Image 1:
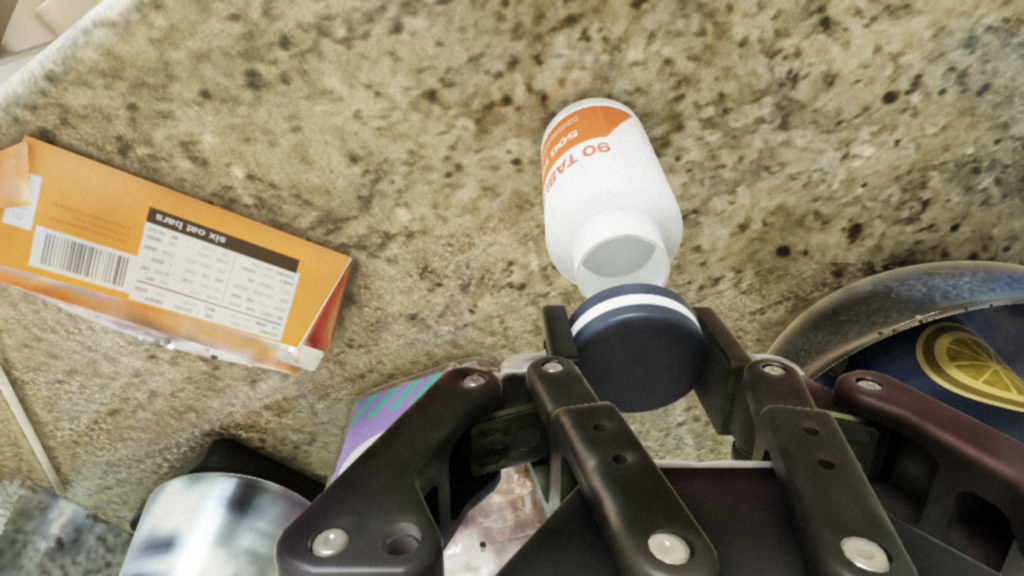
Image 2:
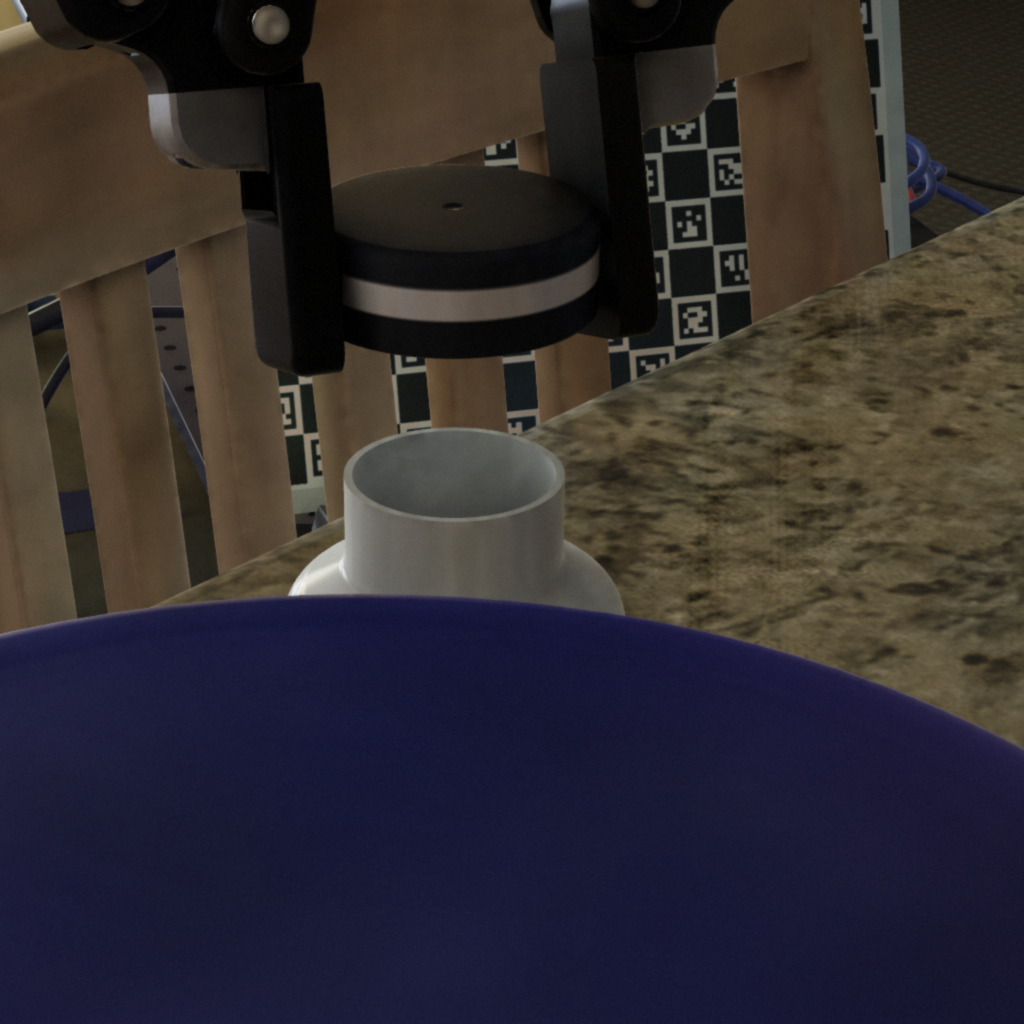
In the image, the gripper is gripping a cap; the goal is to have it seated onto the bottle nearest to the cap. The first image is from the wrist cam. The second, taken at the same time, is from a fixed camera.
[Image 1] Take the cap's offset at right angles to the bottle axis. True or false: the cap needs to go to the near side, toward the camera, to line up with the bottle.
True
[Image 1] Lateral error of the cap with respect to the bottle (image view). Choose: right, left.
Left
